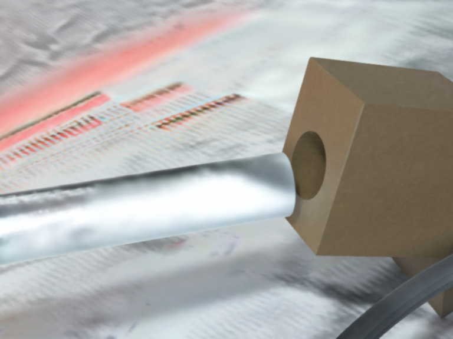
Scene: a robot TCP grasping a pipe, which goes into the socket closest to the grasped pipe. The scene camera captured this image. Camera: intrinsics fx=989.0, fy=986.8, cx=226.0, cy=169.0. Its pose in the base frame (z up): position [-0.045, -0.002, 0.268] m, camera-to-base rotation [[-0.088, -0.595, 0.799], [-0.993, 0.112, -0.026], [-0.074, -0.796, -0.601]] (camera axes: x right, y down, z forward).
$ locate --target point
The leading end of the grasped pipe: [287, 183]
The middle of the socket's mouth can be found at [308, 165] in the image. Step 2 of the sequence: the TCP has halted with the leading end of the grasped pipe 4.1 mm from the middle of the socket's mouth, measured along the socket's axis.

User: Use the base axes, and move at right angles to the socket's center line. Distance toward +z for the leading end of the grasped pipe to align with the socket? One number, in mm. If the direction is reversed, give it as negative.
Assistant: 8.2
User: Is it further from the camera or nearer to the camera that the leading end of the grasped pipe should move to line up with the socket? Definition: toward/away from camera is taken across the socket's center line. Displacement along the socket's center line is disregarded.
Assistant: nearer
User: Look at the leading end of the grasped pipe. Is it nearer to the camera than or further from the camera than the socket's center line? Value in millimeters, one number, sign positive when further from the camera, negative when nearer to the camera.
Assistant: 6.1
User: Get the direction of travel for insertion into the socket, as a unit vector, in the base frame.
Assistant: [0.23, -0.90, -0.36]
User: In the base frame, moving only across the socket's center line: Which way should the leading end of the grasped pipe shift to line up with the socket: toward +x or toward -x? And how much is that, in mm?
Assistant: 0.9 mm -x
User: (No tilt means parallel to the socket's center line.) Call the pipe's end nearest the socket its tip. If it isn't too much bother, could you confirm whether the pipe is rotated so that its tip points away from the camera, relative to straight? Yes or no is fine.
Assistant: No
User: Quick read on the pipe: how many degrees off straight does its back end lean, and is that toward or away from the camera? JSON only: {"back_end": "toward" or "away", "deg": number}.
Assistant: {"back_end": "away", "deg": 8}
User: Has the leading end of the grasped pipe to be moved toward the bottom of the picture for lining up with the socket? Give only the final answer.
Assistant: no
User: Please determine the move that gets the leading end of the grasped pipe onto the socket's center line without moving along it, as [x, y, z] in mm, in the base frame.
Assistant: [-0.9, -3.5, 8.2]
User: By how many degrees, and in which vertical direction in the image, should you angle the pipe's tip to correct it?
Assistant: 11° down
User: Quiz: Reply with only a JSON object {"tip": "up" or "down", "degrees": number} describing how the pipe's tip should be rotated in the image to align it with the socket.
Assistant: {"tip": "down", "degrees": 11}
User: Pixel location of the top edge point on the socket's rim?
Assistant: [310, 130]
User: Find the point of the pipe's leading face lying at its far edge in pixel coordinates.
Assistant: [275, 182]
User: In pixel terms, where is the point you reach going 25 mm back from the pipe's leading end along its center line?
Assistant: [216, 195]
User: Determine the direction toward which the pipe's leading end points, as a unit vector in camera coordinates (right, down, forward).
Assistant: [0.94, -0.14, 0.29]
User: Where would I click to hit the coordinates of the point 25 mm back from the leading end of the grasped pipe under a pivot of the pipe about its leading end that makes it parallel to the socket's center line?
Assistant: [219, 180]
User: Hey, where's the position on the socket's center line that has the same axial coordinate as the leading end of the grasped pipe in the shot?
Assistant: [297, 164]
